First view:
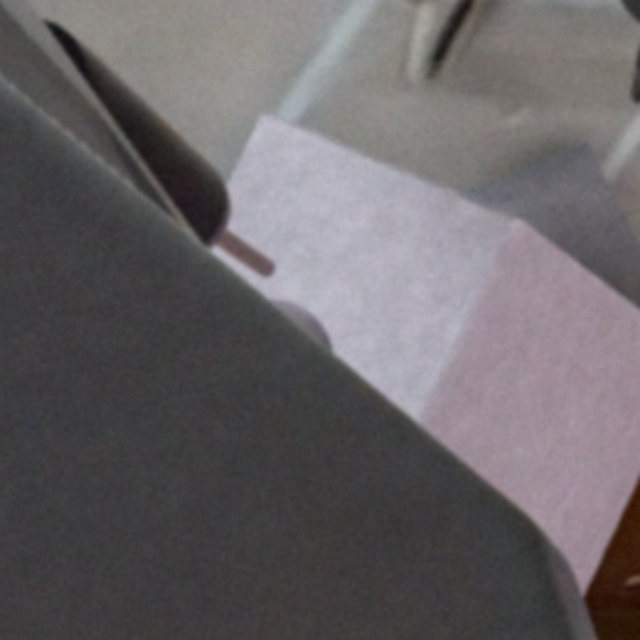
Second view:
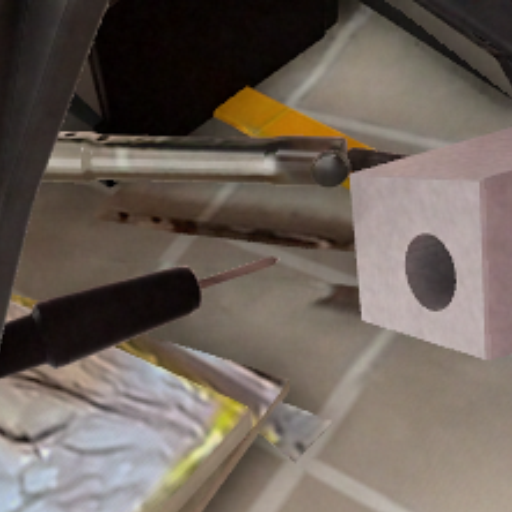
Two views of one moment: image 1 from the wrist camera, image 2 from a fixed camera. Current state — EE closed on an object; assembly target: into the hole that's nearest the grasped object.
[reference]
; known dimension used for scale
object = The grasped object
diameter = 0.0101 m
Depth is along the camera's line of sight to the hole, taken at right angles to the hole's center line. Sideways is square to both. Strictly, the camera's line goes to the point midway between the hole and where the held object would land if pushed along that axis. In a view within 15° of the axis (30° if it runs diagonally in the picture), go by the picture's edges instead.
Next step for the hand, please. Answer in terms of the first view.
Tilt the object's back end 3° down in the image and 3° toward the camera, pivoting on its leading end. Shift the object 0.66 cm down in the image and 0.62 cm away from the camera. Then push it straight in.
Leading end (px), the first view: (275, 274)
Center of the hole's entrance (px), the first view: (268, 370)
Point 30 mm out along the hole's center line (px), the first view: (86, 281)
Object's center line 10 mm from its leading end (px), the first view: (210, 230)
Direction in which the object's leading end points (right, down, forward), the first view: [0.50, 0.37, 0.78]
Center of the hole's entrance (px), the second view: (429, 272)
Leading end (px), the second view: (281, 257)
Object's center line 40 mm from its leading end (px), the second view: (19, 345)
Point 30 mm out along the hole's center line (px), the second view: (226, 331)
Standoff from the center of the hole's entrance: 1.79 cm
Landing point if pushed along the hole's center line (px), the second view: (398, 224)
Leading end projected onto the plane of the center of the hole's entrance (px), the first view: (371, 328)
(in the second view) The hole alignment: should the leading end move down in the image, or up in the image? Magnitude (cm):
Down, 0.79 cm
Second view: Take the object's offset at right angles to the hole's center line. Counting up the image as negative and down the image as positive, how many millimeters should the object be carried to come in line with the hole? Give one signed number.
+7.9 mm
